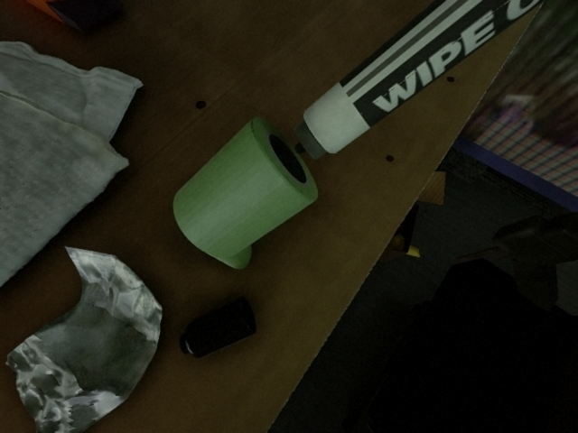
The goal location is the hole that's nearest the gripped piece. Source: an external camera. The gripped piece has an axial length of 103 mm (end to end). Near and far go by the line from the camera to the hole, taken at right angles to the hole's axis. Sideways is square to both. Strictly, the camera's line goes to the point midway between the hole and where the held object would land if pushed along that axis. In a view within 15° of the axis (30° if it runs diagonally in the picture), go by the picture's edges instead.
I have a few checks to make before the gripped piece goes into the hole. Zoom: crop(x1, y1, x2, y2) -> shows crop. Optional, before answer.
crop(230, 0, 470, 240)
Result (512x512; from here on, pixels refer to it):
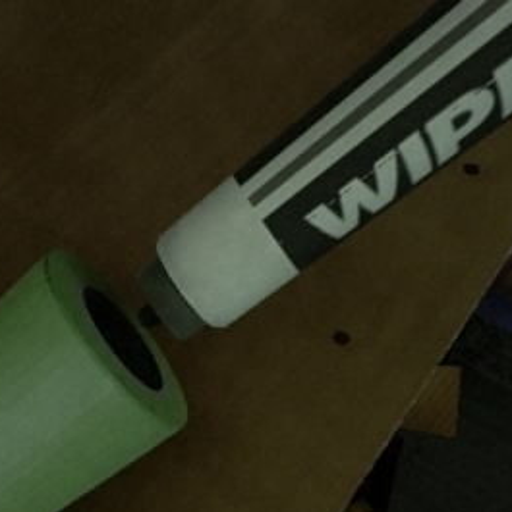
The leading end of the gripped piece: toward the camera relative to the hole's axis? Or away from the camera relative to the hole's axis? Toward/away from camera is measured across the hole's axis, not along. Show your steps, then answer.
Leading end at (140, 323), hole at (125, 338)
Gap along the axis ≈ 2.3 mm
Pushed straight in, it lands at (130, 332)
Its miss has a component of 7.6 px away from the camera
Scale that way ≈ 1.51 px/mm
Offset = 7.6 / 1.51 = 5.0 mm
=> away
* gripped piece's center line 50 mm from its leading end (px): (446, 81)
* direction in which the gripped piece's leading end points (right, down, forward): [-0.76, 0.50, 0.40]
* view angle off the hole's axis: 75 degrees
